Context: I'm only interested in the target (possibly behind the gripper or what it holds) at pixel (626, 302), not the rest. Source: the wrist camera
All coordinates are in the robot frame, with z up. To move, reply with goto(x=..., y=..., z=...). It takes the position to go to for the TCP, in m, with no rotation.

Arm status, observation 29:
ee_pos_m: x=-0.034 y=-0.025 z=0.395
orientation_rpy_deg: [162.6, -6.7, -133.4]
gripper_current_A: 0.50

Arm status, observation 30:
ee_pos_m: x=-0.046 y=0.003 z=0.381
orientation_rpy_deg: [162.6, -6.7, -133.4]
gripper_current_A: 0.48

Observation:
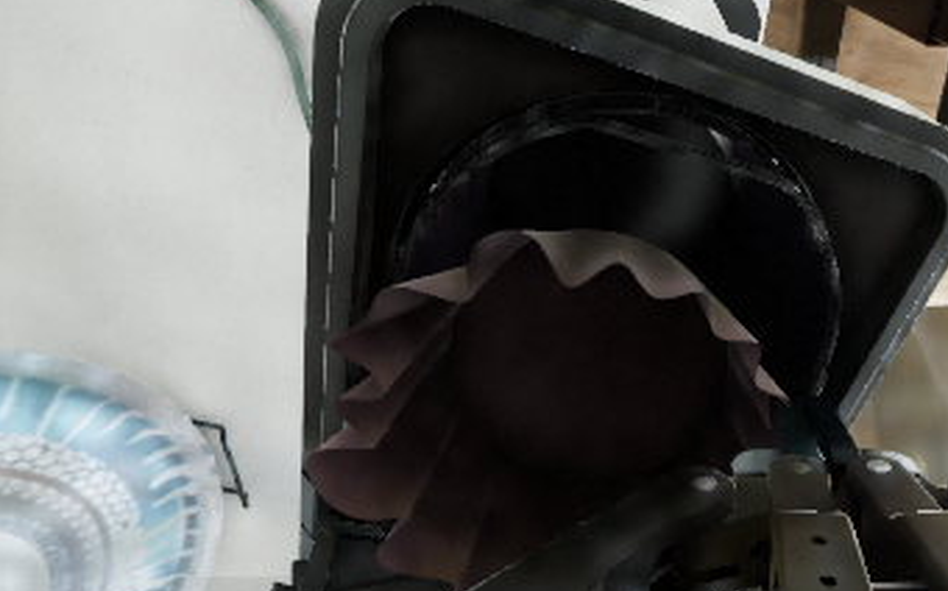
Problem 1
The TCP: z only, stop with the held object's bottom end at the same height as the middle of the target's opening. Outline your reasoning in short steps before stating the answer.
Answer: Now at x=-0.046 y=0.003 z=0.381
Move by x=0.000 y=0.000 z=-0.011
x: -0.046 + 0.000 = -0.046
y: 0.003 + 0.000 = 0.003
z: 0.381 - 0.011 = 0.370
Final answer: goto(x=-0.046, y=0.003, z=0.370)
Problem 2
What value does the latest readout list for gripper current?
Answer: 0.48 A
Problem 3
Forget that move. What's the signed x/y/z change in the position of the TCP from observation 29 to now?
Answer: x=-0.012 y=0.028 z=-0.014
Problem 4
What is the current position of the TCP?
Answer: x=-0.046 y=0.003 z=0.381
